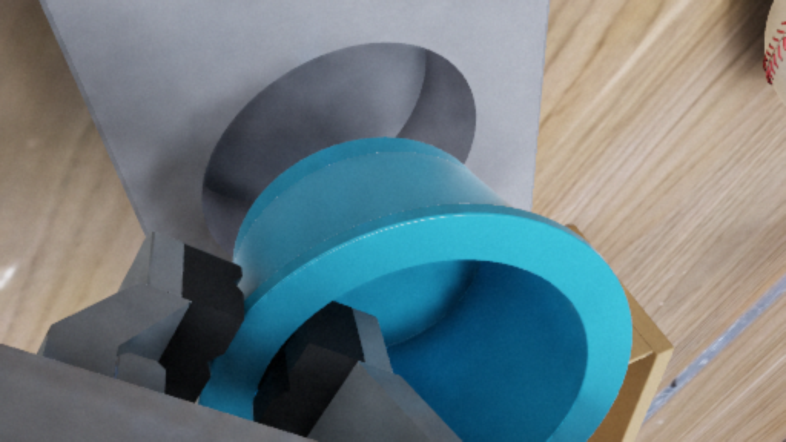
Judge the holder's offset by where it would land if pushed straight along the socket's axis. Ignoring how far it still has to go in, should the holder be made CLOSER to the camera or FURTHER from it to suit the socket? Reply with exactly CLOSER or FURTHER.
CLOSER
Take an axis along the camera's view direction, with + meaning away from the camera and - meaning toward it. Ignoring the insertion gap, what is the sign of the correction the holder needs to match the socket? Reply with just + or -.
-
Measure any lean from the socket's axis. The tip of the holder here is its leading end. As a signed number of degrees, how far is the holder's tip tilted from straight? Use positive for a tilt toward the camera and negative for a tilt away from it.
-15°
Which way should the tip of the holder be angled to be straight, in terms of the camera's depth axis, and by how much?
Toward the camera, 15°
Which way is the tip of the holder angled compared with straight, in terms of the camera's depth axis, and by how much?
Away from the camera, 15°
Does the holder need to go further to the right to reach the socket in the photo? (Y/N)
Y
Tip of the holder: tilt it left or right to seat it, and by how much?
Left by 5°
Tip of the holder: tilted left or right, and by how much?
Right by 5°
